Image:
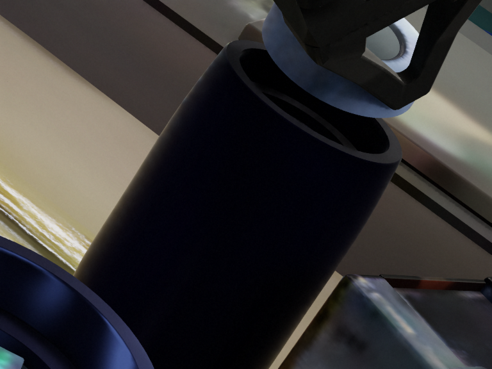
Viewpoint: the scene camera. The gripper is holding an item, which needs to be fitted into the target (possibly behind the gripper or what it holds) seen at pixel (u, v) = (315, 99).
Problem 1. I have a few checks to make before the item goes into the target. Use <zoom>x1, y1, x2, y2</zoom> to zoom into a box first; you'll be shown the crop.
<zoom>160, 0, 450, 290</zoom>
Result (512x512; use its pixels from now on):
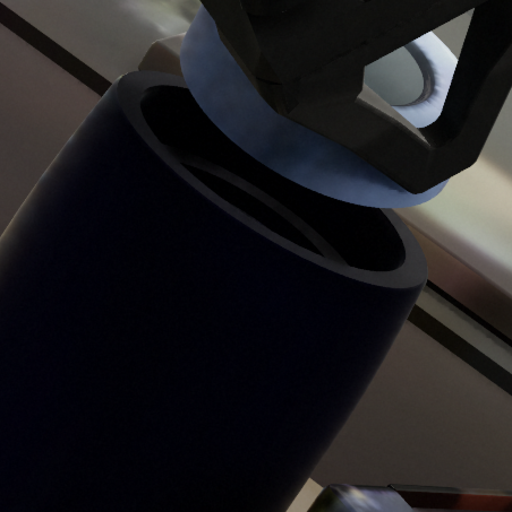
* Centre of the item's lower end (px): (316, 107)
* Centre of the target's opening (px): (273, 175)
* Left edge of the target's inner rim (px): (144, 91)
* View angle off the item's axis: 61°
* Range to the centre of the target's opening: 47.0 cm
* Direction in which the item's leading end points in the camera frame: [-0.40, 0.71, 0.58]
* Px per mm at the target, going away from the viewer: 1.4
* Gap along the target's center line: 16 mm
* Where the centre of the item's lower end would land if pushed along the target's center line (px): (275, 171)

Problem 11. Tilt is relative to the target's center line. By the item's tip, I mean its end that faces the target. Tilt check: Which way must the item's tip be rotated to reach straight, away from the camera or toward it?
The tip must be rotated 14° toward the camera.

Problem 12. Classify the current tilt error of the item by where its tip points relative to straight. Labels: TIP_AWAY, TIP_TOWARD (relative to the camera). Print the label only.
TIP_AWAY

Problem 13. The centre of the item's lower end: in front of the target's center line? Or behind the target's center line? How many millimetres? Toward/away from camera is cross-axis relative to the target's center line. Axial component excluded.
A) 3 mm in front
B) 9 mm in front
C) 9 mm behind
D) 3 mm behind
D

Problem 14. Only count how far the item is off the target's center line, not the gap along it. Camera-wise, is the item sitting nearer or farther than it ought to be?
farther
